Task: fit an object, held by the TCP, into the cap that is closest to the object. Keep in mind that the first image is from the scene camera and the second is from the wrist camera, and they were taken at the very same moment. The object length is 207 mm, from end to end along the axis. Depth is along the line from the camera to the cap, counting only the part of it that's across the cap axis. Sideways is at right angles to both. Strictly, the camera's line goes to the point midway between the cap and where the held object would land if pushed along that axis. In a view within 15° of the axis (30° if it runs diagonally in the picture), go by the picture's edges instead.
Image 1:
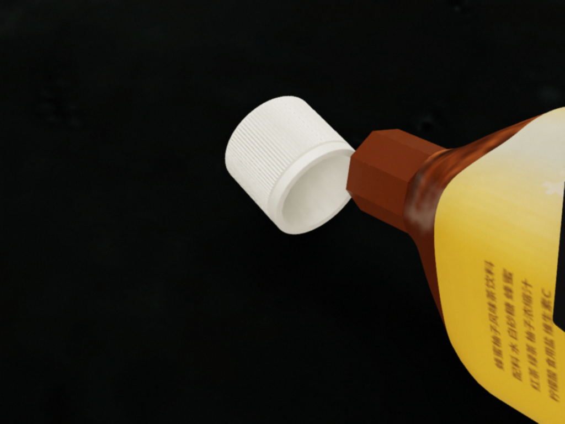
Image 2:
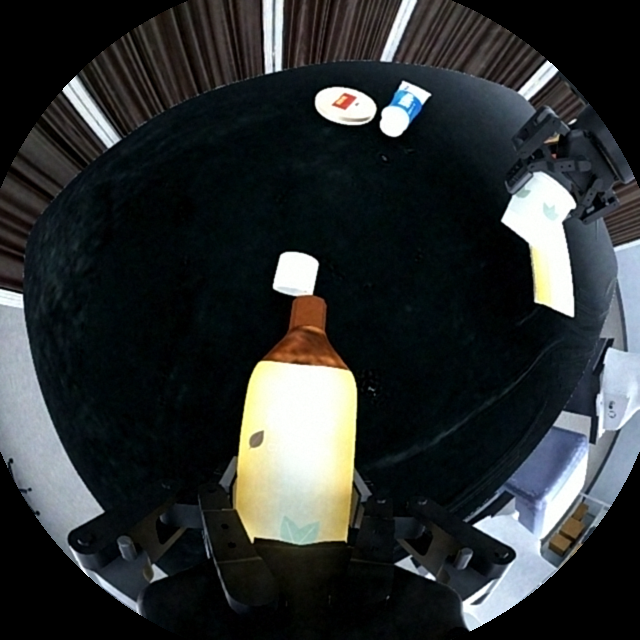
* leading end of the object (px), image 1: [379, 169]
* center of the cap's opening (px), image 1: [319, 192]
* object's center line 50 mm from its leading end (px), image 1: [520, 233]
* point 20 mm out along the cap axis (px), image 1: [365, 240]
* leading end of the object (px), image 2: [309, 303]
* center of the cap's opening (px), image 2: [292, 291]
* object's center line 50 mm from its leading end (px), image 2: [302, 375]
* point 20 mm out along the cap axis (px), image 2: [286, 318]
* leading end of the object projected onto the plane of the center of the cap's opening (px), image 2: [311, 293]
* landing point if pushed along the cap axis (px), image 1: [362, 153]

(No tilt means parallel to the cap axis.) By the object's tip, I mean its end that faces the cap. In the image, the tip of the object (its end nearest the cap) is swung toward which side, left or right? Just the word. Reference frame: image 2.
left

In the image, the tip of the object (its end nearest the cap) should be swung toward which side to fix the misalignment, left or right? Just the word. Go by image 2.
right

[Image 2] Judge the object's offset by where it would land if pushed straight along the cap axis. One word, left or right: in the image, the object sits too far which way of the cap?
right

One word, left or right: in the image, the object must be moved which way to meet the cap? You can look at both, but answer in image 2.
left

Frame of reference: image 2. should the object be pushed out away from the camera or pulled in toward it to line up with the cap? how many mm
pushed out away from the camera, 7.2 mm

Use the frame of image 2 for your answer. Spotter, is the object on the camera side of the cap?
Yes

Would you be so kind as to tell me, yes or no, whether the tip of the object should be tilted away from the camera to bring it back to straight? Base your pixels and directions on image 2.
No

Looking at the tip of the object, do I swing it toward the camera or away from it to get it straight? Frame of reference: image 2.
Toward
